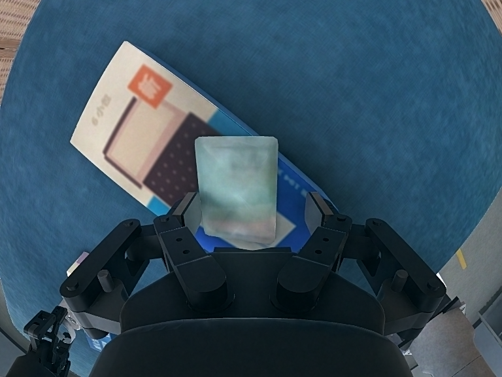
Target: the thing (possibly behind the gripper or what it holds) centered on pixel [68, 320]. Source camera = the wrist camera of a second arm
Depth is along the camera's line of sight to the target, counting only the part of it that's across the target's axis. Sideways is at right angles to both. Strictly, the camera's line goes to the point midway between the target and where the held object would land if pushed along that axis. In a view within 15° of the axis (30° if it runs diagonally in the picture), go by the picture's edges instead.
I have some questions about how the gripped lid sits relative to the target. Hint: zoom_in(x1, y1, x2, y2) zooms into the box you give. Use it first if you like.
zoom_in(30, 277, 130, 377)
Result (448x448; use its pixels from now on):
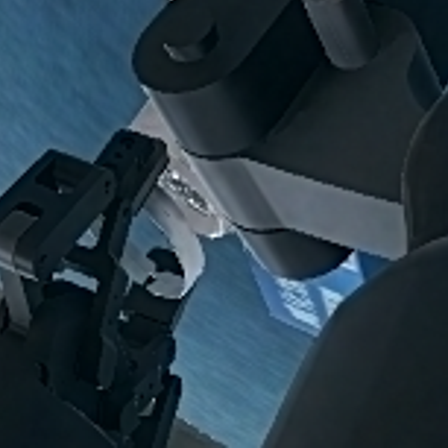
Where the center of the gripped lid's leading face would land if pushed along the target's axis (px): [164, 191]
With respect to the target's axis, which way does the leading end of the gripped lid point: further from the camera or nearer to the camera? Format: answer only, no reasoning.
Further
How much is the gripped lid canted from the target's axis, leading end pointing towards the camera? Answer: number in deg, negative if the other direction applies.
-9
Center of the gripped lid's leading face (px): [147, 218]
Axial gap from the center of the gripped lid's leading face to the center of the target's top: 15 mm
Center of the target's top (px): [170, 195]
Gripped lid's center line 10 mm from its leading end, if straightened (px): [135, 236]
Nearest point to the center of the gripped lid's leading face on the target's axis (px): [153, 221]
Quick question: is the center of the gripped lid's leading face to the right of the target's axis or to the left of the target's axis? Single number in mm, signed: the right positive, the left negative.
-3
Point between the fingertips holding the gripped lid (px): [159, 207]
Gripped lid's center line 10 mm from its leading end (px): [132, 231]
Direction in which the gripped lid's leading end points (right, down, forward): [0.01, -0.12, 0.99]
